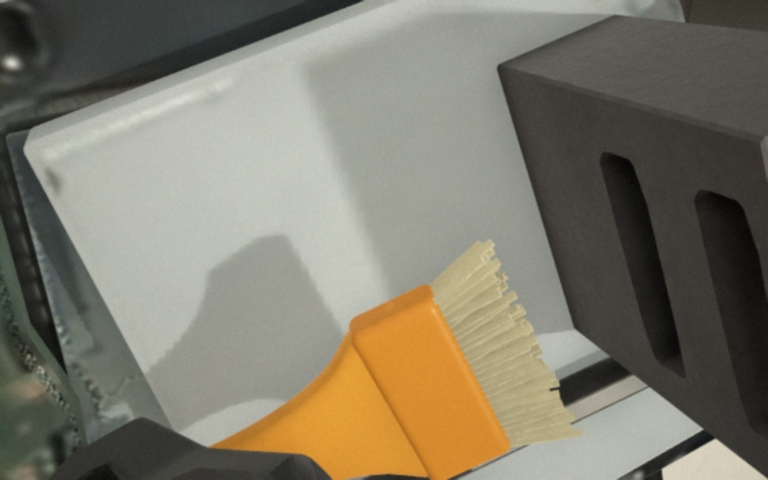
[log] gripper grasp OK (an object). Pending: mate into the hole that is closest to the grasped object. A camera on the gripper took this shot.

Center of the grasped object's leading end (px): [538, 336]
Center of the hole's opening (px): [644, 268]
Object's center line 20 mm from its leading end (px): [423, 389]
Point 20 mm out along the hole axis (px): [534, 321]
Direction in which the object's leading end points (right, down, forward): [0.90, -0.43, -0.10]

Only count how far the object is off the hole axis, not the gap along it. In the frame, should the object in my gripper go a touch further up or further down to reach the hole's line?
up

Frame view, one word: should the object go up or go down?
up

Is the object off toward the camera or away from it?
away

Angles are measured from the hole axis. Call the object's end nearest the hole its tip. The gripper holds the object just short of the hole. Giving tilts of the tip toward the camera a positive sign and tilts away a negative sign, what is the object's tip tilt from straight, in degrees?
+14.9°

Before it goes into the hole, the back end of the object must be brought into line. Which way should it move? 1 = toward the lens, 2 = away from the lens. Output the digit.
1
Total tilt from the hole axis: 15.0°
